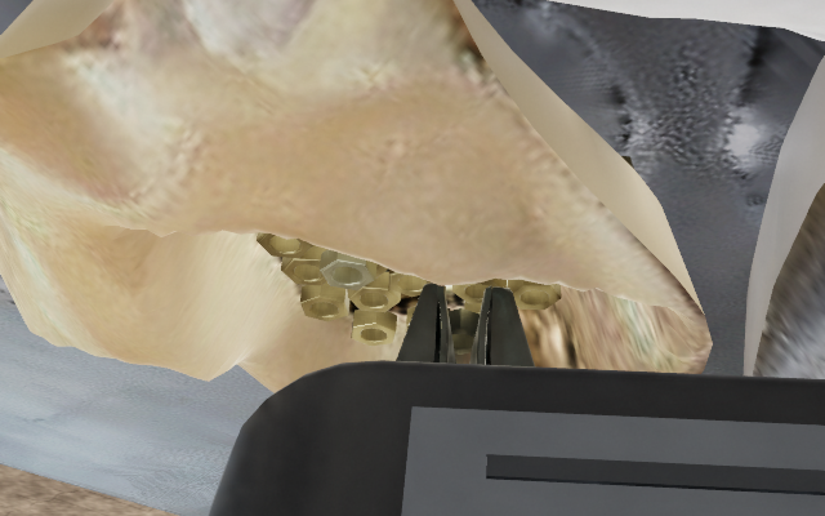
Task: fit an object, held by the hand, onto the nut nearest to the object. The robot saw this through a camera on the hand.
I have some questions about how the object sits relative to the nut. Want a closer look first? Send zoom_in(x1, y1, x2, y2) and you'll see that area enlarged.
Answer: zoom_in(340, 190, 580, 430)
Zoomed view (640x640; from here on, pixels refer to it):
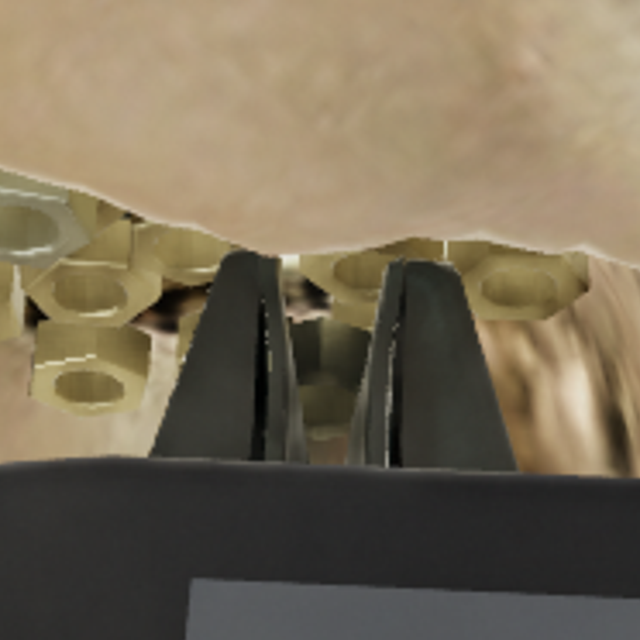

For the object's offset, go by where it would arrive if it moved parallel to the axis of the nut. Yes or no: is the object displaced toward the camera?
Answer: Yes

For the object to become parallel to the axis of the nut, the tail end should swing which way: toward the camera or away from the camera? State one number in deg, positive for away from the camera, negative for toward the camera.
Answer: 0
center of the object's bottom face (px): (321, 351)
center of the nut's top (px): (192, 252)
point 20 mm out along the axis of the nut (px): (175, 539)
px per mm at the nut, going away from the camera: 8.5
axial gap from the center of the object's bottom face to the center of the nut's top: 8.6 mm
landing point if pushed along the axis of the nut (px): (324, 231)
